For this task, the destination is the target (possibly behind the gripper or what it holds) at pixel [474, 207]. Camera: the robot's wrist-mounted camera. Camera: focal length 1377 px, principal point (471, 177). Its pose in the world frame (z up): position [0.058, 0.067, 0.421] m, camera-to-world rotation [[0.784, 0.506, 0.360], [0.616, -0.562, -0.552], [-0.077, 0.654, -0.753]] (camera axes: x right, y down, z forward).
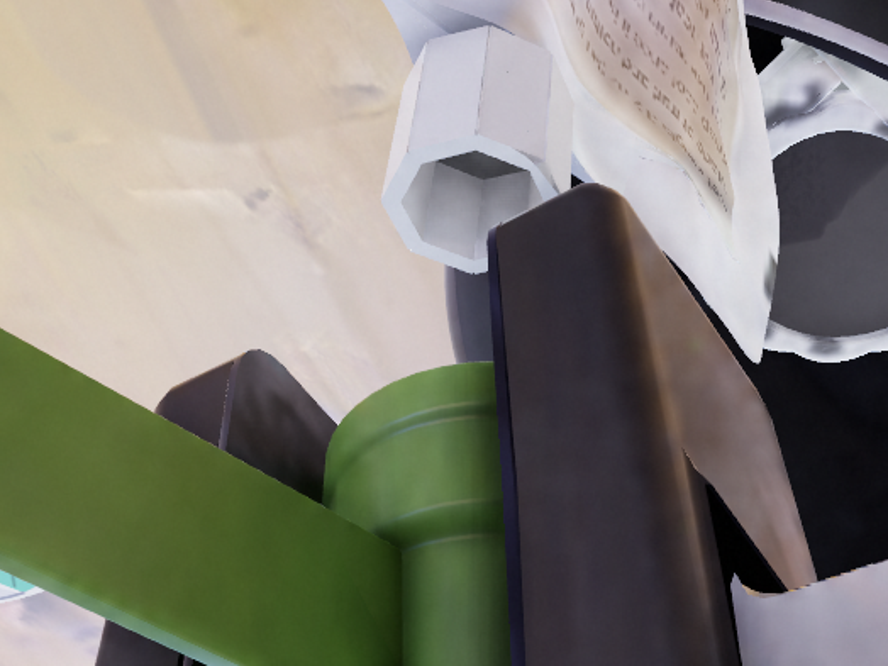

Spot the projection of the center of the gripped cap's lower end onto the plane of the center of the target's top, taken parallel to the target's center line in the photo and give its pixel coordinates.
(506, 224)

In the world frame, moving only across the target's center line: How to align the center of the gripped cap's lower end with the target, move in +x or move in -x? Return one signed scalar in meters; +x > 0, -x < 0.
-0.0025

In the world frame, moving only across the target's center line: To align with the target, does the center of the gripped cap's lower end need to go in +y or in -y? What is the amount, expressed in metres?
0.0003 m -y

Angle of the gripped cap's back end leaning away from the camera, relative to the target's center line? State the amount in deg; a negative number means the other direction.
1

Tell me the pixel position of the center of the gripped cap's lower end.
(487, 459)

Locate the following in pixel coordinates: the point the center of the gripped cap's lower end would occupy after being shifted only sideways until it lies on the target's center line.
(448, 442)

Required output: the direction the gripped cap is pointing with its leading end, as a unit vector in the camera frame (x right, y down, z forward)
[0.00, -0.67, 0.74]

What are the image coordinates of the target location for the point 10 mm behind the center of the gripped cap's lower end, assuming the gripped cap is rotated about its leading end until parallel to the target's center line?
(473, 617)

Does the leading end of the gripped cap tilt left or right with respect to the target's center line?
left

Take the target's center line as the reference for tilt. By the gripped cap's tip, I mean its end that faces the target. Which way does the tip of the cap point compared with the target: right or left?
Left

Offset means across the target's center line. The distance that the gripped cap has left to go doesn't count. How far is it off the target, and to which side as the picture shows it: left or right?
2.3 mm to the right

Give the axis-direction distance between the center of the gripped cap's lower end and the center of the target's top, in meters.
0.0196

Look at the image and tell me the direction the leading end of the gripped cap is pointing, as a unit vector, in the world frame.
[-0.07, -0.03, -1.00]

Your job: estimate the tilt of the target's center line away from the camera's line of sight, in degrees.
42

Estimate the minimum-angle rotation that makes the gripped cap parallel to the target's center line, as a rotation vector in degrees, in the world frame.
[2, -4, 0]

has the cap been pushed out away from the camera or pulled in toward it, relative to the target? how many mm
pushed out away from the camera, 1.2 mm

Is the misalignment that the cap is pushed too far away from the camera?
Yes
